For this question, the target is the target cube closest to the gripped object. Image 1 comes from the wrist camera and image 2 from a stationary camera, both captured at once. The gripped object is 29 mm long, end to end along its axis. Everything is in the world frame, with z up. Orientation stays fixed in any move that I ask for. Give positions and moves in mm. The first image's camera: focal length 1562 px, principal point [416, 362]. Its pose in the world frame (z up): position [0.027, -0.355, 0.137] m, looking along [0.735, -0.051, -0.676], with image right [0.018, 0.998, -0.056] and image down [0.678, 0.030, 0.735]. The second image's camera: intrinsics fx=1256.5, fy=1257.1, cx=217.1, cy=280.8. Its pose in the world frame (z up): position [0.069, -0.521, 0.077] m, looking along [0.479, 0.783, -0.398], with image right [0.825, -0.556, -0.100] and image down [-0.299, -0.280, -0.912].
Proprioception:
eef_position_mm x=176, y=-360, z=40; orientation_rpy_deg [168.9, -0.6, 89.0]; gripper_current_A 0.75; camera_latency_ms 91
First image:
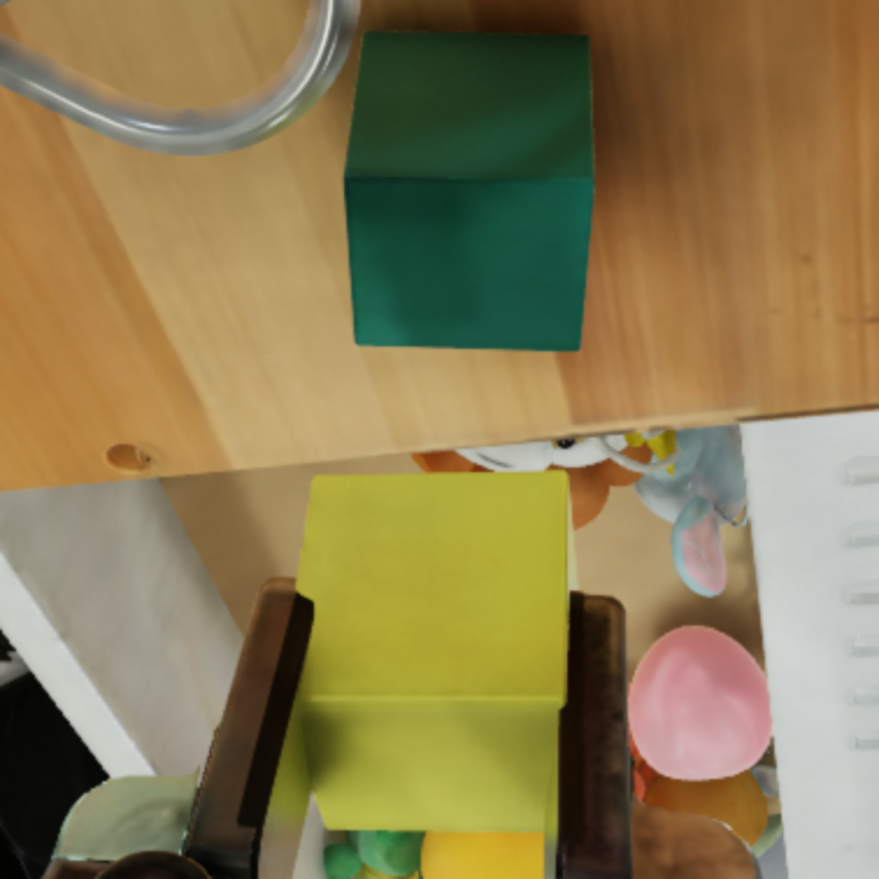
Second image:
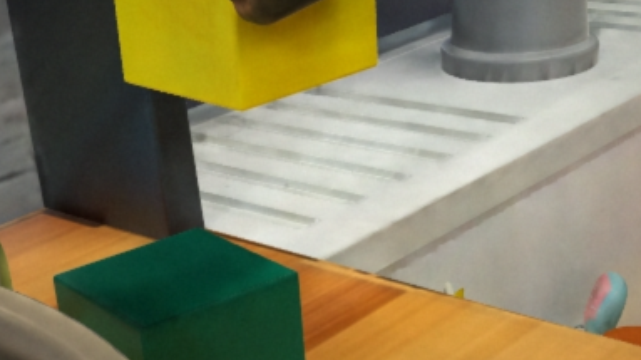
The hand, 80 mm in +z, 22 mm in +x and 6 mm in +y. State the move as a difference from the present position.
x=22, y=6, z=80

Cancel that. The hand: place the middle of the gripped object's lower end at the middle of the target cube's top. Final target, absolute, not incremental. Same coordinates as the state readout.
x=158, y=-359, z=11
